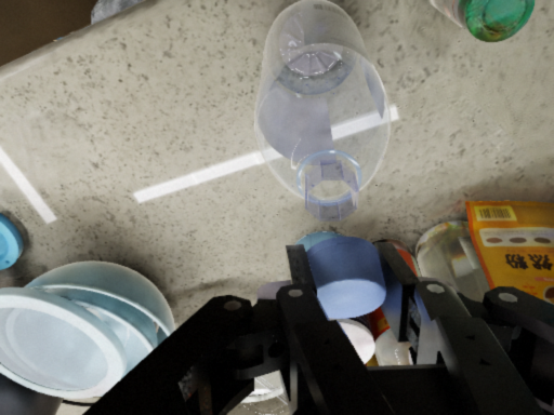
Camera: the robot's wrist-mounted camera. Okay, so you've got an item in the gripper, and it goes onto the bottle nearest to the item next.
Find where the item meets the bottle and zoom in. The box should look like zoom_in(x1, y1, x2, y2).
zoom_in(240, 130, 440, 330)
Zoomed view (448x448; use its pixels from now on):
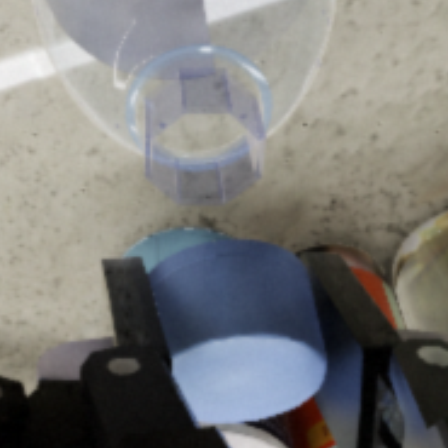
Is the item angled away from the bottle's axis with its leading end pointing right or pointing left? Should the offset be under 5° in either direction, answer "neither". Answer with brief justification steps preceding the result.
Leading end at (223, 290)
10 mm back along its center line: (231, 339)
If it were straight, that would be at (228, 331)
The difference has a component of 1.5 px right
At about 5.95 px/mm, that's 1.5 / 5.95 = 0.3 mm
Its back end leans asin(0.3 / 10) = 2° that way, so its leading end points left
Final answer: neither
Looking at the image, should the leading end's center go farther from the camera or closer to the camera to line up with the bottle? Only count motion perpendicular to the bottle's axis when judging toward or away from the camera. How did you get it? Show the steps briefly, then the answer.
Leading end at (223, 290), bottle at (204, 158)
Gap along the axis ≈ 26.8 mm
Pushed straight on, it lands at (211, 198)
Its miss has a component of 41.3 px farther from the camera
Scale that way ≈ 4.07 px/mm
Offset = 41.3 / 4.07 = 10.1 mm
Final answer: closer
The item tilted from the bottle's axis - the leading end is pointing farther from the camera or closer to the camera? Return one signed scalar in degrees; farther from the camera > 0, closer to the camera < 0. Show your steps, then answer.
Leading end at (223, 290)
10 mm back along its center line: (231, 339)
If it were straight, that would be at (228, 331)
The difference has a component of 9.1 px farther from the camera
At about 4.18 px/mm, that's 9.1 / 4.18 = 2.2 mm
Its back end leans asin(2.2 / 10) = 13° that way, so its leading end points closer to the camera
Final answer: -13
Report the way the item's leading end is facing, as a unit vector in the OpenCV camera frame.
[-0.03, -0.74, 0.67]
